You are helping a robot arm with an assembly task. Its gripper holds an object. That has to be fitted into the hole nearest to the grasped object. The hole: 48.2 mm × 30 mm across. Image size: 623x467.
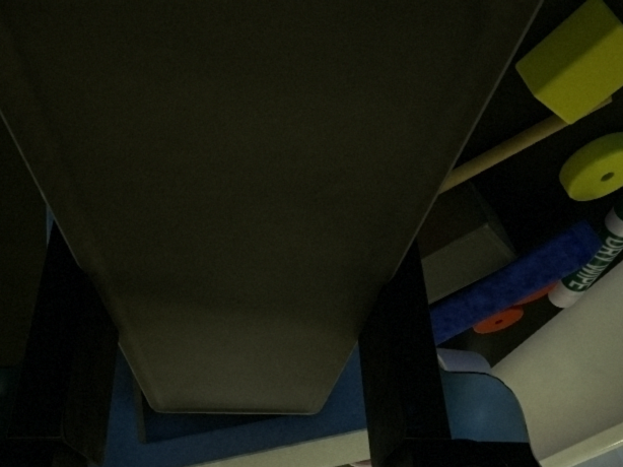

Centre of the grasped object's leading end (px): (238, 366)
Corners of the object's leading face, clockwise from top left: (162, 319), (316, 323), (319, 415), (152, 413)
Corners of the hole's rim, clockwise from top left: (129, 344), (290, 317), (314, 410), (138, 445)
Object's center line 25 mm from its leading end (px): (239, 332)
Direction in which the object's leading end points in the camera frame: [-0.10, 0.45, 0.89]
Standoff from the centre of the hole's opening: 2.9 mm
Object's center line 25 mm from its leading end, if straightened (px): (239, 326)
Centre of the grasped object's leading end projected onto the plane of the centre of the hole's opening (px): (238, 370)
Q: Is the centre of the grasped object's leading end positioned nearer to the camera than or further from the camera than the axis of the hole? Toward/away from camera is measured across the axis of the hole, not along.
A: Further
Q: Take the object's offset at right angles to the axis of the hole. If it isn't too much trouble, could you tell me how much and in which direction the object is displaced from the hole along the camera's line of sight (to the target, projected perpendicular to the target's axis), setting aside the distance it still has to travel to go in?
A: 1.8 mm away from the camera
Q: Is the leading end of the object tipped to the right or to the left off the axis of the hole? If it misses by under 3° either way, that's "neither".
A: neither
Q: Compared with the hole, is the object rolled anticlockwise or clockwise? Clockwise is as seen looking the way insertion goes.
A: Clockwise
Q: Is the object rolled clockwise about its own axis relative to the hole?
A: Yes
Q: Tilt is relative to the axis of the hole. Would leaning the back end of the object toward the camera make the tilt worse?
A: Yes
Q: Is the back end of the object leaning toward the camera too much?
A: Yes
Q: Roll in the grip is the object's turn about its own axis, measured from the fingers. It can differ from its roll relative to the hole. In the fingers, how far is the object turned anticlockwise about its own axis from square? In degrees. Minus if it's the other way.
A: -1
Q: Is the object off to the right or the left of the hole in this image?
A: The right
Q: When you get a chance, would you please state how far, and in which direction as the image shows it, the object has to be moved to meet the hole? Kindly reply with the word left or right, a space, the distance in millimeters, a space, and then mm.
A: left 5.2 mm
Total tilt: 4°
